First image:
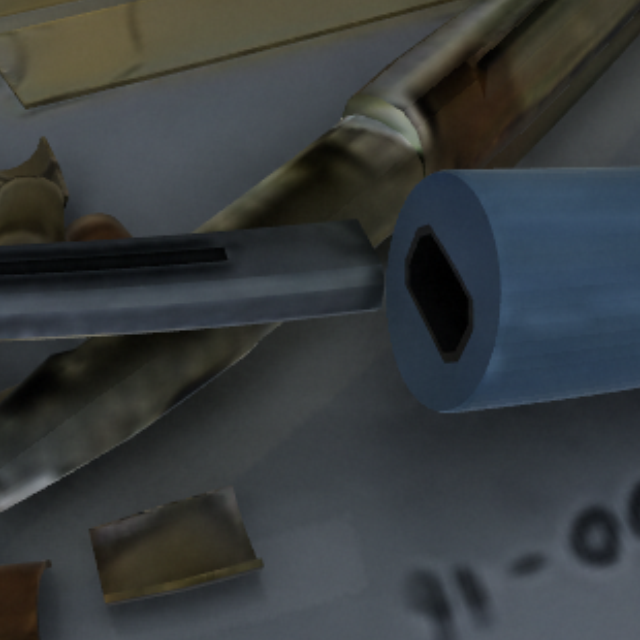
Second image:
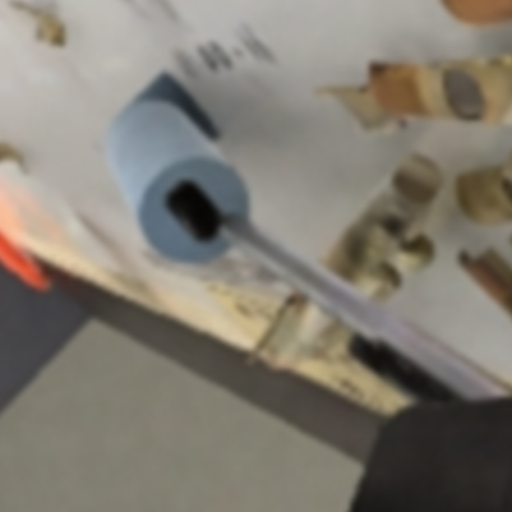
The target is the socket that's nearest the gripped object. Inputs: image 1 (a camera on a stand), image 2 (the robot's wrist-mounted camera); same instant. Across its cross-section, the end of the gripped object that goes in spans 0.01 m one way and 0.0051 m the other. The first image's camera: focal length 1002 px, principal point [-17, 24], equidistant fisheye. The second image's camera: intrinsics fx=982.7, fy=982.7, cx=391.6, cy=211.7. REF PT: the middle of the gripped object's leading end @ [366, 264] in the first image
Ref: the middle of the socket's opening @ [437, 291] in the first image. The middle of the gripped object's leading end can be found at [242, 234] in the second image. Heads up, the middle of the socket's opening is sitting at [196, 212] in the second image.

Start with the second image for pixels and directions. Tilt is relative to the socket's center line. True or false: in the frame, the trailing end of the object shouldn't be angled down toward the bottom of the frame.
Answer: False

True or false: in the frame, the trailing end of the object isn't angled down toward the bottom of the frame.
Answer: True

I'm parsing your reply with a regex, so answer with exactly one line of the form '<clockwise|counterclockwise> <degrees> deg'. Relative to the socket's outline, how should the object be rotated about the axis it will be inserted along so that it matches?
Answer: clockwise 7.5 deg

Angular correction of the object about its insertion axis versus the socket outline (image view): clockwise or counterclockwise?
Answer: clockwise

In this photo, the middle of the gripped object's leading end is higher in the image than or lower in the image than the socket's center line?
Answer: Lower

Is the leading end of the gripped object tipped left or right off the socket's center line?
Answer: Left

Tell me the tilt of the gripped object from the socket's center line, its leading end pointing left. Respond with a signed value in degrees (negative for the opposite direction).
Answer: +8.5

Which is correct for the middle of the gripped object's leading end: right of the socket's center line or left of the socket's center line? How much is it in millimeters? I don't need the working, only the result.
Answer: Right, 8 mm
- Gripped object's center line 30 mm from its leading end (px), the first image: [33, 290]
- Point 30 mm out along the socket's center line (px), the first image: [82, 299]
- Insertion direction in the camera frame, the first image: [1.00, 0.04, 0.05]
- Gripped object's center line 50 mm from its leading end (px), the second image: [378, 327]
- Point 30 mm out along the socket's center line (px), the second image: [235, 271]
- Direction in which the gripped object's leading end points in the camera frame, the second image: [-0.51, -0.24, 0.83]
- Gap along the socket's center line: 3 mm
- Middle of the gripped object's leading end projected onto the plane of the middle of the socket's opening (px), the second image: [238, 229]
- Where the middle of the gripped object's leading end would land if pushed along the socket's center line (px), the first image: [393, 263]
